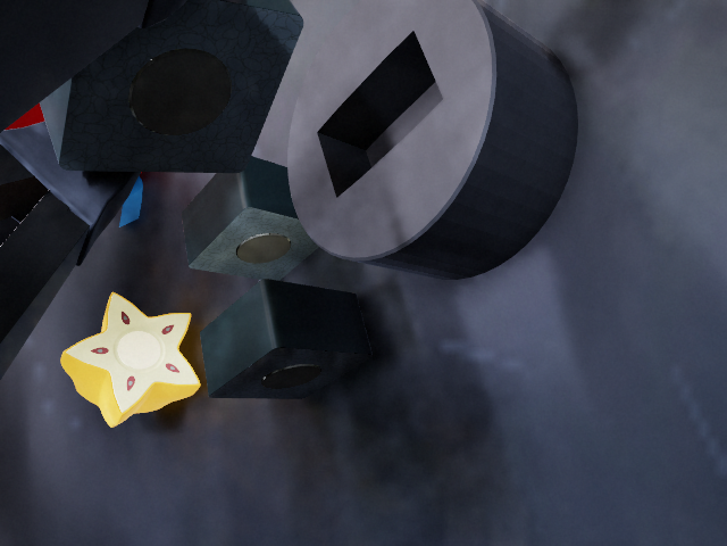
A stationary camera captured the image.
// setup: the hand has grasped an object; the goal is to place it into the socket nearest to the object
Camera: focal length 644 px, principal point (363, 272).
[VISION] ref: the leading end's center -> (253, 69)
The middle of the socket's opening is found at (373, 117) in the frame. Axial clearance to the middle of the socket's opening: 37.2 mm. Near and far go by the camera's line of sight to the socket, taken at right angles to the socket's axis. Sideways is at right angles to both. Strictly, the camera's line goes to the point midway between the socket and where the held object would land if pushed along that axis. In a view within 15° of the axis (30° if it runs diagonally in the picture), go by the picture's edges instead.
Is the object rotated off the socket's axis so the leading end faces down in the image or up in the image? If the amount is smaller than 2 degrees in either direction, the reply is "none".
Up
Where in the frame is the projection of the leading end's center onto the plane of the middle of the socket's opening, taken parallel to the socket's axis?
(383, 124)
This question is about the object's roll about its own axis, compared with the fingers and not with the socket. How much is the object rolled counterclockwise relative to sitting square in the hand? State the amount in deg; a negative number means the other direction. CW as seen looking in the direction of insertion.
8
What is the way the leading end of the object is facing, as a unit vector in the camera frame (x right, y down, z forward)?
[0.79, -0.08, 0.61]
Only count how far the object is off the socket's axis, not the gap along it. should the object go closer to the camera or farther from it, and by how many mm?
farther from the camera, 4.3 mm
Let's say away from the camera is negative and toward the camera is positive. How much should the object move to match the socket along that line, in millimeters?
-4.3 mm
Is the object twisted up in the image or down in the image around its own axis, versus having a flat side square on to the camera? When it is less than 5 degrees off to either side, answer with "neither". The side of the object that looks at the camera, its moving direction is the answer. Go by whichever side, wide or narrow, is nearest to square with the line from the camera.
Down
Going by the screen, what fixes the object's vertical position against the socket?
Bring it higher
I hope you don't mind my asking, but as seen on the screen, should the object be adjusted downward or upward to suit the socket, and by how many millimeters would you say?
Upward, 0.8 mm
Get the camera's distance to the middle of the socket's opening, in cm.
16.3 cm
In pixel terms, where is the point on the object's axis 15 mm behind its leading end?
(181, 61)
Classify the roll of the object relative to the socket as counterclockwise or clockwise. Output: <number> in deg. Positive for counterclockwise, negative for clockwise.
10
